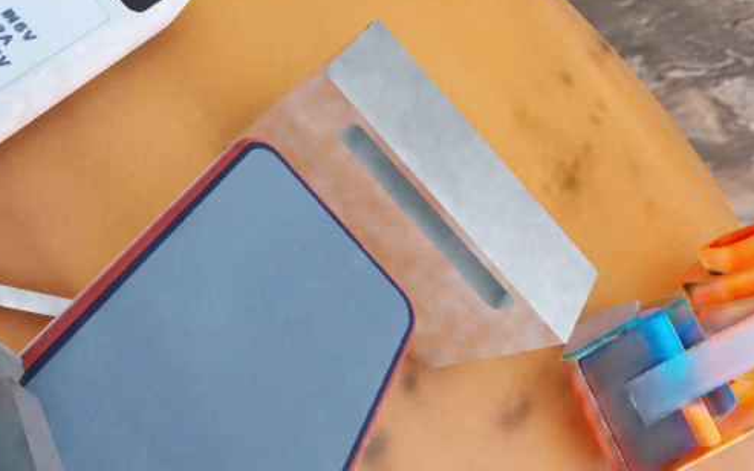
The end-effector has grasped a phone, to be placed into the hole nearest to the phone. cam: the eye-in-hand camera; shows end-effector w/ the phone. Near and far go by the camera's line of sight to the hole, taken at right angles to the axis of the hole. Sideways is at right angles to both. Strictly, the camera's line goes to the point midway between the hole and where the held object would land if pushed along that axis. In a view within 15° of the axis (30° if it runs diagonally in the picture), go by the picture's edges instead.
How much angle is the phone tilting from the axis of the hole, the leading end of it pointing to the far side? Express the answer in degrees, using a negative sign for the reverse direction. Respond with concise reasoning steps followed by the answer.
If it were straight, the phone would be seen about 57° from end-on
It's seen about 43° from end-on
Its tail end leans 57 - 43 = 14° to the near side, so its leading end points to the far side
Answer: 14

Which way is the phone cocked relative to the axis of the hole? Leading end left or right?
Left
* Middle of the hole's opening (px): (426, 219)
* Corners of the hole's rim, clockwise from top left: (335, 134), (356, 120), (518, 304), (492, 310)
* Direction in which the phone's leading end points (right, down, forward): [0.38, -0.44, 0.81]
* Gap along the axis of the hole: 23.8 mm
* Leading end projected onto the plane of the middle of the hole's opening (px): (372, 177)
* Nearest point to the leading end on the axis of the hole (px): (390, 270)
